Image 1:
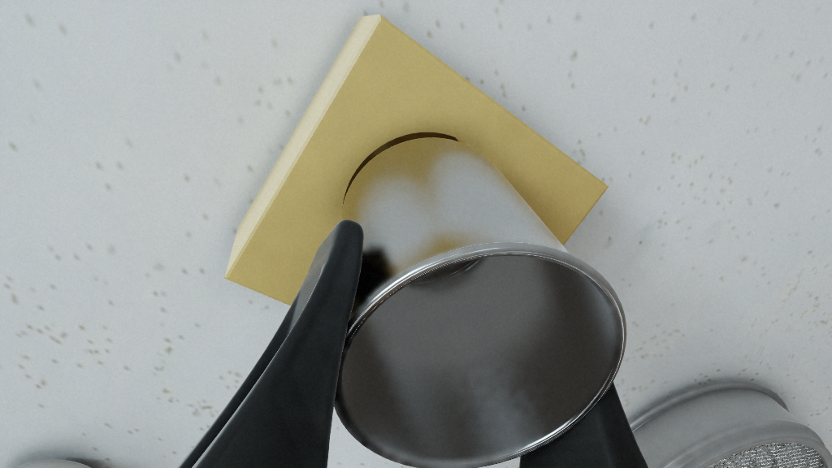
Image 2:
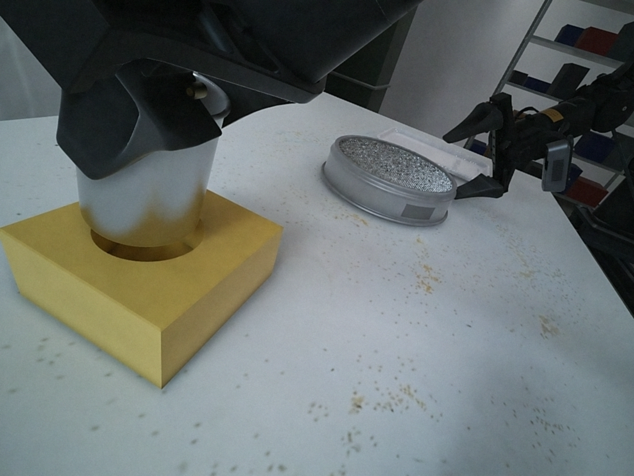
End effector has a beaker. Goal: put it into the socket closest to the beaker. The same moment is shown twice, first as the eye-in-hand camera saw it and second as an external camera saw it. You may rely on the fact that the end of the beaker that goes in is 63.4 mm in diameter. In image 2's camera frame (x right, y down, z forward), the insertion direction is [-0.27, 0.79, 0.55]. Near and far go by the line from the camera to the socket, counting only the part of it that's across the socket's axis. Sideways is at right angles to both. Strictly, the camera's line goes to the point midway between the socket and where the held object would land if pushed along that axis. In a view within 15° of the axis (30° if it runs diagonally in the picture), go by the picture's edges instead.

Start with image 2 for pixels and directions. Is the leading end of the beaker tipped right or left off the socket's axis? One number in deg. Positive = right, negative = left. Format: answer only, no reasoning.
-5

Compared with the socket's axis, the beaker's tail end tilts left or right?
right

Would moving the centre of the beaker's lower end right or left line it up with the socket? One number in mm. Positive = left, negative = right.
-3.9

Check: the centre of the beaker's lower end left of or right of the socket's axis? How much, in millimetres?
left, 3.9 mm

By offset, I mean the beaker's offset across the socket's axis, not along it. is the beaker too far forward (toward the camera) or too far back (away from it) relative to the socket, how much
too far forward, 1.2 mm

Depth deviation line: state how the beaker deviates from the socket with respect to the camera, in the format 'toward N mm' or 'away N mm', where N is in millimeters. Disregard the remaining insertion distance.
toward 1.2 mm

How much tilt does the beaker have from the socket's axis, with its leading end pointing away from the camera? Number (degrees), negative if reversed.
6

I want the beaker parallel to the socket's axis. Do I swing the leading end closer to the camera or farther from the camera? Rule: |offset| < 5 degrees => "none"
closer
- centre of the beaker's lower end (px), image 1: (425, 215)
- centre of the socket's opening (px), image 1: (422, 212)
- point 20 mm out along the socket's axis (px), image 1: (436, 231)
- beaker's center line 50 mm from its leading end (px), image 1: (454, 296)
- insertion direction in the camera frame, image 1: [-0.23, -0.39, 0.89]
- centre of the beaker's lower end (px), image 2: (144, 213)
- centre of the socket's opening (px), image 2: (152, 228)
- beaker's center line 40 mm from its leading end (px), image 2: (149, 155)
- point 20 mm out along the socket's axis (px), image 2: (151, 201)
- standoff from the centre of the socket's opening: 12.1 mm
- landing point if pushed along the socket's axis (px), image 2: (145, 229)
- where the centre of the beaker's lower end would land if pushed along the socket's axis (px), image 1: (417, 204)

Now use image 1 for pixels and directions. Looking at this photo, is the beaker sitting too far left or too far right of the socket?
It's sitting too far left.

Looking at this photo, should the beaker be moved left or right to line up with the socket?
It should be moved right.
